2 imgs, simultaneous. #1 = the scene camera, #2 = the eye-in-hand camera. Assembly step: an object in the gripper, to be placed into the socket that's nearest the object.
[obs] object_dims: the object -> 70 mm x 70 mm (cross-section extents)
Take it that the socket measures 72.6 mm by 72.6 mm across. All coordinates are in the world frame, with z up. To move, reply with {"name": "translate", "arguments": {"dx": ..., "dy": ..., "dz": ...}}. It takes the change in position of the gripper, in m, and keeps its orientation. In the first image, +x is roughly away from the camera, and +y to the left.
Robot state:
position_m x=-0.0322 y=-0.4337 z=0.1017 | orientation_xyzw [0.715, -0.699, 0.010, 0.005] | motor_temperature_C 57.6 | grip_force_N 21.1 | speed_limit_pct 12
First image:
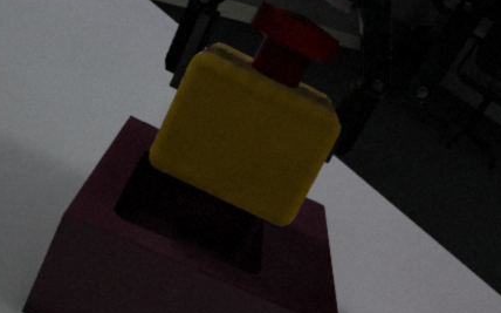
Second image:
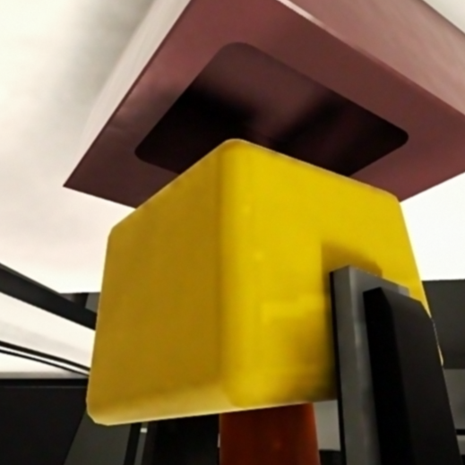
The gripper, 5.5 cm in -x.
{"name": "translate", "arguments": {"dx": -0.0550, "dy": 0.0000, "dz": 0.0000}}

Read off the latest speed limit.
12%

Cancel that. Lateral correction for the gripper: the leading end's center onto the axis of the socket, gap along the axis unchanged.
{"name": "translate", "arguments": {"dx": 0.0003, "dy": 0.0046, "dz": 0.0000}}
